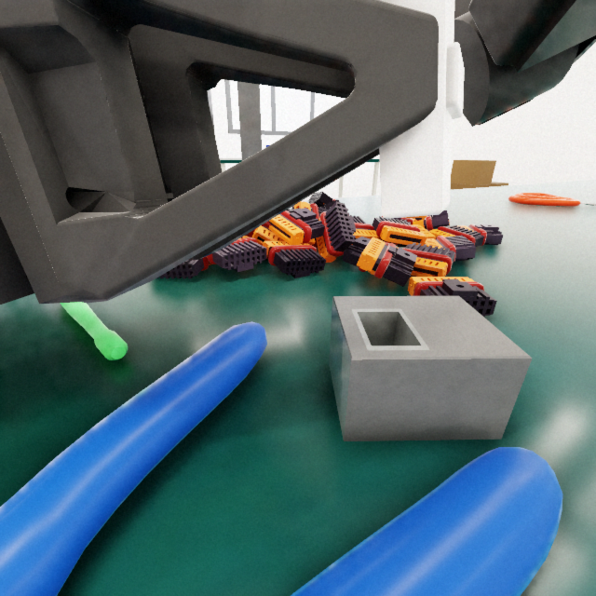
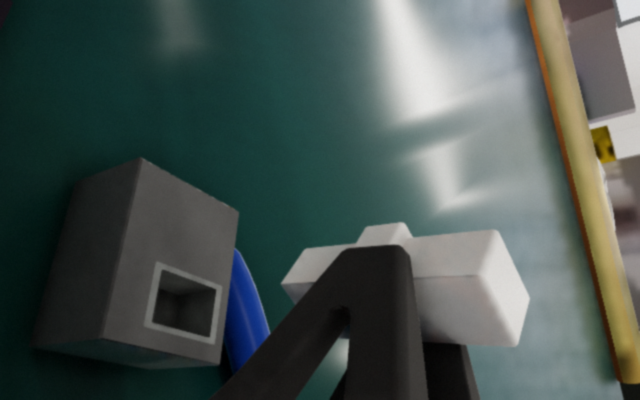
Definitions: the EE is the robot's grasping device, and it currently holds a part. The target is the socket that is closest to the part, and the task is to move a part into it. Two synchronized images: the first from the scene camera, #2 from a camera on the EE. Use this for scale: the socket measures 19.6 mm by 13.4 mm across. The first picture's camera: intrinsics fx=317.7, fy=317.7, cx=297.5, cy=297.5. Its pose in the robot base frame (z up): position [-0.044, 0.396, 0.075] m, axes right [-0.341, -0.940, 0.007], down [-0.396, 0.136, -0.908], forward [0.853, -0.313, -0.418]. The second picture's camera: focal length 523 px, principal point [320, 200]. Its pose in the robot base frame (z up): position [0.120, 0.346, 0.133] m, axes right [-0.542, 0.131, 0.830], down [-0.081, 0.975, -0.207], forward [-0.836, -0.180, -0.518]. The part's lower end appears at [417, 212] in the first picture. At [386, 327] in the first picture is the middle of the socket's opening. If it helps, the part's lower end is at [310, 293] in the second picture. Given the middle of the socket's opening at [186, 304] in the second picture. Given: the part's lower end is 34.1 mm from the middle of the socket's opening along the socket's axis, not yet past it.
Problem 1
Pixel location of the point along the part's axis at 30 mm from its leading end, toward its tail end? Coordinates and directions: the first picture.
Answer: [416, 56]
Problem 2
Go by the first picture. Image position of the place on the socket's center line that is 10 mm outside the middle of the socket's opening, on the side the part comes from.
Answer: [390, 296]
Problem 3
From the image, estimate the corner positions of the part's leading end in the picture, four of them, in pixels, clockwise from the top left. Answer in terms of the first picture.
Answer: [381, 219], [399, 210], [449, 206], [441, 215]
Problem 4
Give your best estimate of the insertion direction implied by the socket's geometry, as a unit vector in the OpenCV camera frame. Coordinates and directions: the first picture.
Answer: [-0.01, 0.91, 0.42]
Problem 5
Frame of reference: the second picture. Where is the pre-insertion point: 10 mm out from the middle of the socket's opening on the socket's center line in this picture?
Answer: [214, 300]
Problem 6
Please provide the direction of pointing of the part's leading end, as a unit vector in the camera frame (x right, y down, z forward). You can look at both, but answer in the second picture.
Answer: [-0.75, 0.14, 0.65]
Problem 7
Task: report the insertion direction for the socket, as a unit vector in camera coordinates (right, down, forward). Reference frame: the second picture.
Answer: [-0.83, 0.21, 0.52]
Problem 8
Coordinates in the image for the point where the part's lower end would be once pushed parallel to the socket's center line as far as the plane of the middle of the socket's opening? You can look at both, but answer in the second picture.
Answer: [206, 307]
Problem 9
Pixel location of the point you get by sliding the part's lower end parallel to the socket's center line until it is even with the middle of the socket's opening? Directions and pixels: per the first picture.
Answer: [397, 340]
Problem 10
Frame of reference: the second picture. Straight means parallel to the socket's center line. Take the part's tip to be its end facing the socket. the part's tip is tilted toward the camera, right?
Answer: no
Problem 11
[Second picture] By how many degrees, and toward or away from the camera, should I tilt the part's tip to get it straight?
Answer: 9 degrees, toward the camera.
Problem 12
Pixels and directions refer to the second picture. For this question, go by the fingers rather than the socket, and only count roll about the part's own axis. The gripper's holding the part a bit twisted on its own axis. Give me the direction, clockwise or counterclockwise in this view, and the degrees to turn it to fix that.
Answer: Counterclockwise, 16°
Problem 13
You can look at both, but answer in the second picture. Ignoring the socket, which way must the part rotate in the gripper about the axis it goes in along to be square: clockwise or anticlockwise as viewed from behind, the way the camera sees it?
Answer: anticlockwise
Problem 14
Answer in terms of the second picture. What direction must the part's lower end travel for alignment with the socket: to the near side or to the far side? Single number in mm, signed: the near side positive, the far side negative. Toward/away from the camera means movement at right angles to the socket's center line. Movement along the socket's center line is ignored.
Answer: 7.1
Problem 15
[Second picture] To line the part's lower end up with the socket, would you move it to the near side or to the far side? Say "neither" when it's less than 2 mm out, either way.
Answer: near side
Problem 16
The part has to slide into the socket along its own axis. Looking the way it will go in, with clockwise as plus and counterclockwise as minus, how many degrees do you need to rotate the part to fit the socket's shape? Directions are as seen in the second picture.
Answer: -30°
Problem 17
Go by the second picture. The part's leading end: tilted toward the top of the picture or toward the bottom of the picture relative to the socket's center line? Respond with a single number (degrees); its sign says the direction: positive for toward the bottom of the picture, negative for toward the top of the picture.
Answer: -5
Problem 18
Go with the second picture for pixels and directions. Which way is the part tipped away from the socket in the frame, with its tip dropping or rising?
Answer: rising
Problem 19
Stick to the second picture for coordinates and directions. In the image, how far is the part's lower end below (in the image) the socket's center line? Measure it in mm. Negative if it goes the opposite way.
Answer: 1.5
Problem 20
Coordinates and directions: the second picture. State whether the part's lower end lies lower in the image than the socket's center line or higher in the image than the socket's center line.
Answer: lower
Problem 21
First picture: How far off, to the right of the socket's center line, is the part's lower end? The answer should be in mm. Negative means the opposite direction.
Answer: 3.4
